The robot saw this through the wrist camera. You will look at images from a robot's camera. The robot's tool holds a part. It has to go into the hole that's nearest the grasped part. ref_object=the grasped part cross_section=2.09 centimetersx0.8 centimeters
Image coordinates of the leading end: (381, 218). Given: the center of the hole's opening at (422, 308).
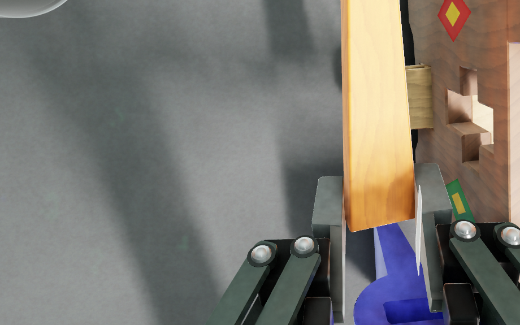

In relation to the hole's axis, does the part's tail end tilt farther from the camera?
No
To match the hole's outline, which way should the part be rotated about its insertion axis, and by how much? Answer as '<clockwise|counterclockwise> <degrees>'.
clockwise 8
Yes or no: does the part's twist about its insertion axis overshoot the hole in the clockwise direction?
No
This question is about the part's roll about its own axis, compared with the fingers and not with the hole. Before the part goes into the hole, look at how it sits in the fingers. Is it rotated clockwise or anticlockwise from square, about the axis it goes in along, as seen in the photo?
It's rotated anticlockwise from square.
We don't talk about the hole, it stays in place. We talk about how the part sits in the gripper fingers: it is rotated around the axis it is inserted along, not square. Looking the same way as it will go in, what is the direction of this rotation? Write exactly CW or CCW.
CCW
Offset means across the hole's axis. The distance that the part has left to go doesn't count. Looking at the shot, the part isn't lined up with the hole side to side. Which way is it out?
Left
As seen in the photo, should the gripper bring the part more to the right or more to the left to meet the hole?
It should bring it more to the right.
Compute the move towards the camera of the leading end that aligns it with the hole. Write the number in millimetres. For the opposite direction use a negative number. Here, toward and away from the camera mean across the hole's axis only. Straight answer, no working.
-5
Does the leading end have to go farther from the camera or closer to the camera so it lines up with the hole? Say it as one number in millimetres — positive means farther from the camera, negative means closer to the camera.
5
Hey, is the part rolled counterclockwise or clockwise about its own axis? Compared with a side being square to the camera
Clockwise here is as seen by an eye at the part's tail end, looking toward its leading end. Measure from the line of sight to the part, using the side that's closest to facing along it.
Counterclockwise
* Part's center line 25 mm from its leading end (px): (376, 144)
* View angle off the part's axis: 53°
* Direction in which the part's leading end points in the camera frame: [0.08, 0.93, 0.37]
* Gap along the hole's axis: 33 mm
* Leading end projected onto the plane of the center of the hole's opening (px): (385, 318)
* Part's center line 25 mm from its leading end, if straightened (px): (377, 137)
